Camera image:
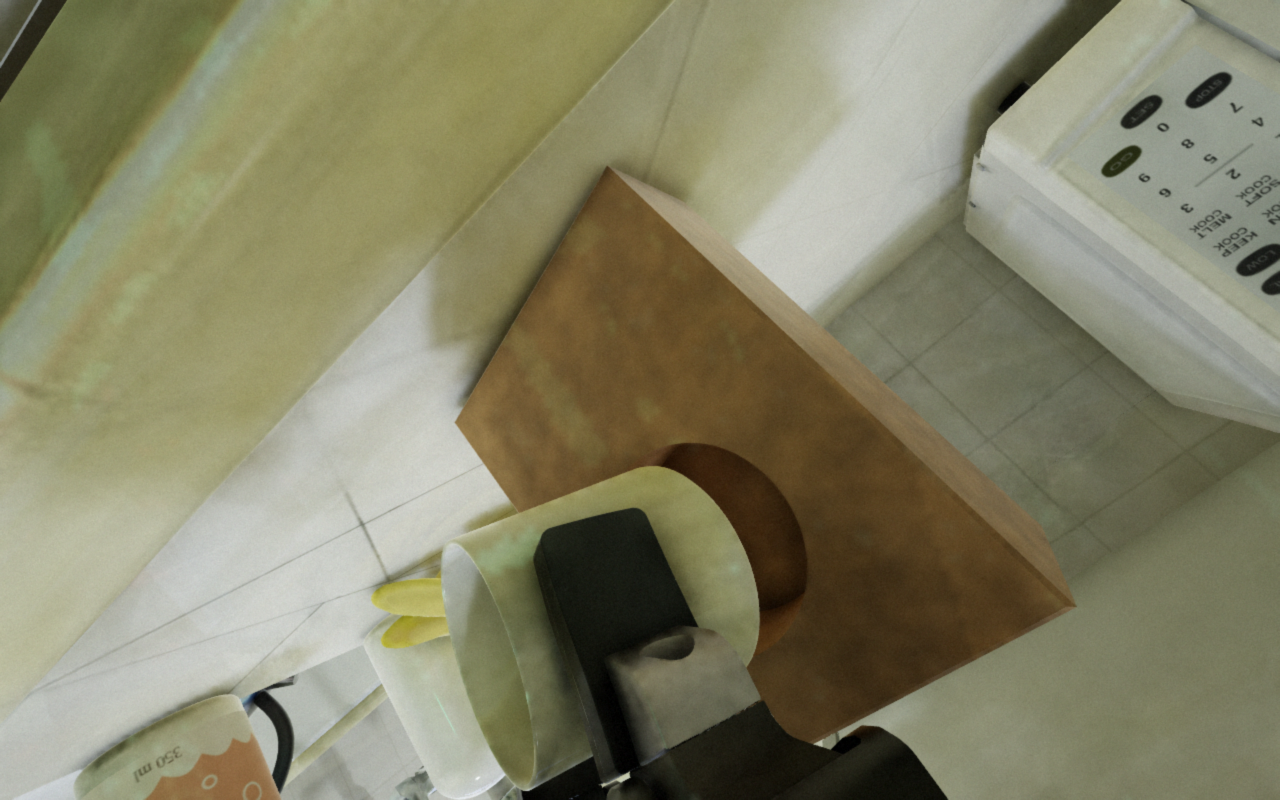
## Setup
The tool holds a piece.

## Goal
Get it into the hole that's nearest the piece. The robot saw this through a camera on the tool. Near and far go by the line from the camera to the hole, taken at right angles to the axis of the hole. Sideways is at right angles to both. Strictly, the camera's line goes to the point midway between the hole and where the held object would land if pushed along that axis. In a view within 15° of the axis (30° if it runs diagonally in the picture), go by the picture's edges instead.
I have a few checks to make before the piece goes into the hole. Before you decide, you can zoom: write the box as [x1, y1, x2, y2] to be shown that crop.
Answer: [330, 260, 860, 790]
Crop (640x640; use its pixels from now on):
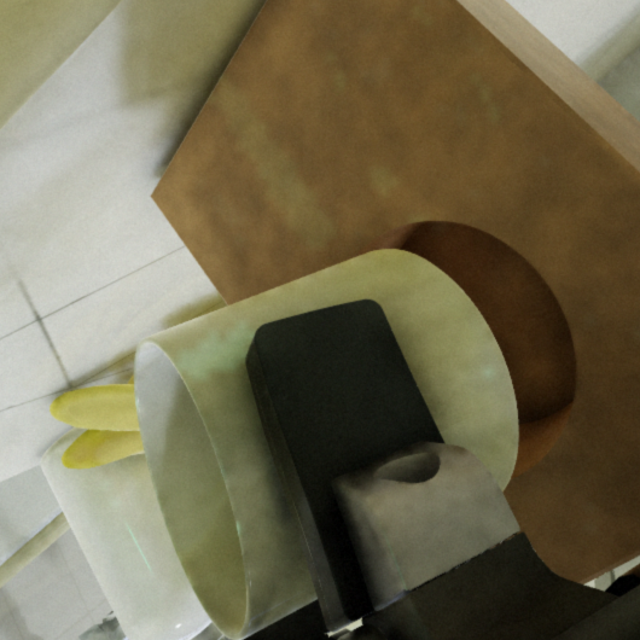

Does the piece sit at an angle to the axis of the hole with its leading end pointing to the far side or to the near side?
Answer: Near side

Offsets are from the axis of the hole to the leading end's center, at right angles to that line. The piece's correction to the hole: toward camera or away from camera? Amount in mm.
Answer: Away from camera, 0.8 mm.

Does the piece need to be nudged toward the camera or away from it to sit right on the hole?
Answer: Away from it

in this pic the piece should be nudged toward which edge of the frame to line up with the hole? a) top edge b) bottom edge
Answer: a

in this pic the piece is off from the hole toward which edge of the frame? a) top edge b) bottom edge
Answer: b

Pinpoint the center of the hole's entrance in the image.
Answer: (434, 355)

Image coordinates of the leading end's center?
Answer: (415, 374)

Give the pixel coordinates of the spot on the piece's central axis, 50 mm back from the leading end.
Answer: (194, 489)

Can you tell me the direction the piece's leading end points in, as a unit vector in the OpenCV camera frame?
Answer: [0.79, -0.19, 0.58]

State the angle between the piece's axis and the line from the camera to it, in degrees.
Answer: 57.3°

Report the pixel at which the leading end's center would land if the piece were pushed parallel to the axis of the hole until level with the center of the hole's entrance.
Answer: (438, 355)

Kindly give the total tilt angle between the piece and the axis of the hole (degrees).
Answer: 21.3°
